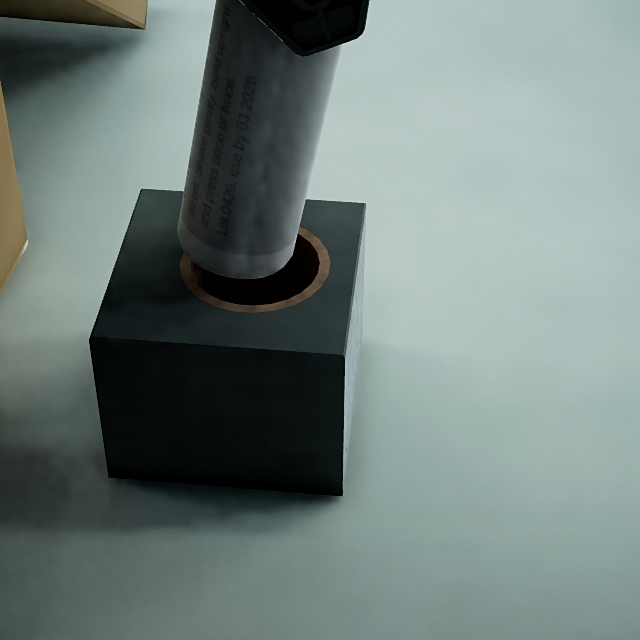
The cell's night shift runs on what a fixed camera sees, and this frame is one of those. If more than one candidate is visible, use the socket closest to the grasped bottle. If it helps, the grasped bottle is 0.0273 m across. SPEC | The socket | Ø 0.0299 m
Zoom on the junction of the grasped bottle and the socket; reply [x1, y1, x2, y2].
[50, 0, 420, 370]
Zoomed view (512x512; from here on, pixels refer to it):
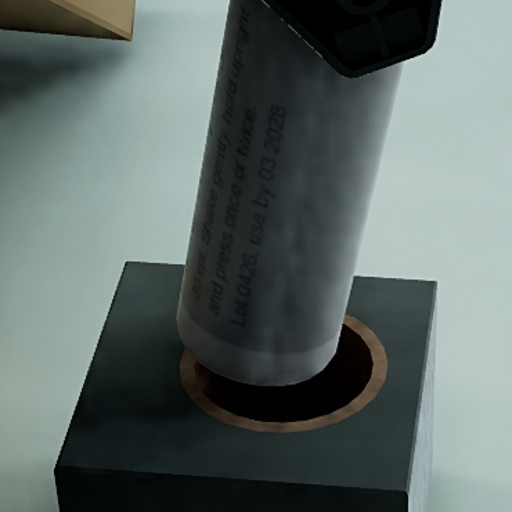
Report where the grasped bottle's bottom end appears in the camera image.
(255, 340)
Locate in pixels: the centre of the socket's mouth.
(283, 364)
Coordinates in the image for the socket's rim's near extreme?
(286, 422)
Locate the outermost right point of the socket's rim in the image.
(373, 361)
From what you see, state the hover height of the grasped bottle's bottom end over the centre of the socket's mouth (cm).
0.22 cm
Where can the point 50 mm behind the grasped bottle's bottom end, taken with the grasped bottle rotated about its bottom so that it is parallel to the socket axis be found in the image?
(242, 81)
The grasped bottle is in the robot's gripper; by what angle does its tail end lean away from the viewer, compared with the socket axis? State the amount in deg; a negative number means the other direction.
0.9
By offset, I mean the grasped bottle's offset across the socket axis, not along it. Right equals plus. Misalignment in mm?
-4.6 mm
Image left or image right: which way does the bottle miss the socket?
Image left
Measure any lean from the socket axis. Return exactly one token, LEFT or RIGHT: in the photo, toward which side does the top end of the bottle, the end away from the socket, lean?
RIGHT
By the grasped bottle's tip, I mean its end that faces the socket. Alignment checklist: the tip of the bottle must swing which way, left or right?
right
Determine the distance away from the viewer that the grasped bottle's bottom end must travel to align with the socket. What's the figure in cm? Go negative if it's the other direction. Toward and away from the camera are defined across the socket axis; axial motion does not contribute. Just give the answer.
-0.39
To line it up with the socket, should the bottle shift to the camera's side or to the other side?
the camera's side
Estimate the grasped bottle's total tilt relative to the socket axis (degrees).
11.4°
